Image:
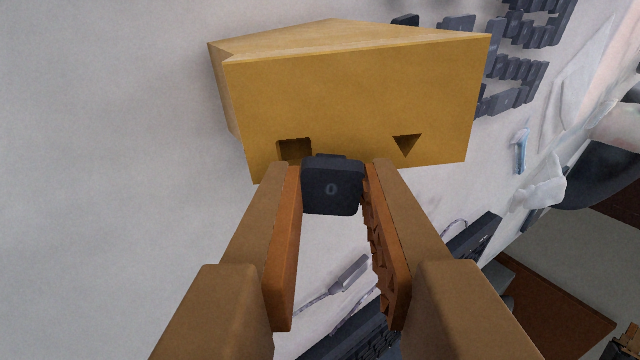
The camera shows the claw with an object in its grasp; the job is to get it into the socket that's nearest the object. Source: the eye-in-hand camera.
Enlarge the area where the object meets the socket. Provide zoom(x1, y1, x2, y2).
zoom(220, 100, 390, 270)
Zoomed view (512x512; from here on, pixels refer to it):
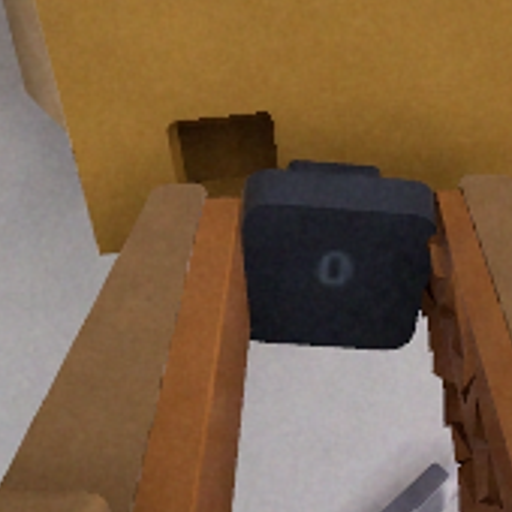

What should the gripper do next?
Swing the object's tail end 4 deg right and 7 deg to the near side, pivoting on its leading end. Turn it 10 deg counterclockwise, as seen from its tail end. Move the object 9.3 mm left and 4.0 mm to the near side. Then push it straight in.

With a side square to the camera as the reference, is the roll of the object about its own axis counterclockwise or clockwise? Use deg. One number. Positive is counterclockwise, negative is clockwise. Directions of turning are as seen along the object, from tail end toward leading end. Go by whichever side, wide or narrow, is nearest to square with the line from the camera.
-8

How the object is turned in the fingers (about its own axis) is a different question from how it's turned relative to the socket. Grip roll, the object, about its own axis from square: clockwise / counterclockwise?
clockwise

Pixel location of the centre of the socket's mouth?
(225, 165)

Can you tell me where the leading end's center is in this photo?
(329, 201)

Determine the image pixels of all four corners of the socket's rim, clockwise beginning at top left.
(165, 122), (271, 111), (282, 204), (182, 215)

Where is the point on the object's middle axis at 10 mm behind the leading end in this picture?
(332, 270)

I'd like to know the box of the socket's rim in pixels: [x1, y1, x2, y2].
[165, 111, 282, 215]

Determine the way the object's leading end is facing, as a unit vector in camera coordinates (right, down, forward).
[0.00, -0.62, 0.79]

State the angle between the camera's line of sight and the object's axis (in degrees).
35 deg

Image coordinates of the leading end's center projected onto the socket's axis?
(225, 171)

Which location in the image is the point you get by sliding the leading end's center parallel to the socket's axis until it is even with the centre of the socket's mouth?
(328, 194)

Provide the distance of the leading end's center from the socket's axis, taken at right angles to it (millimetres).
10.1 mm
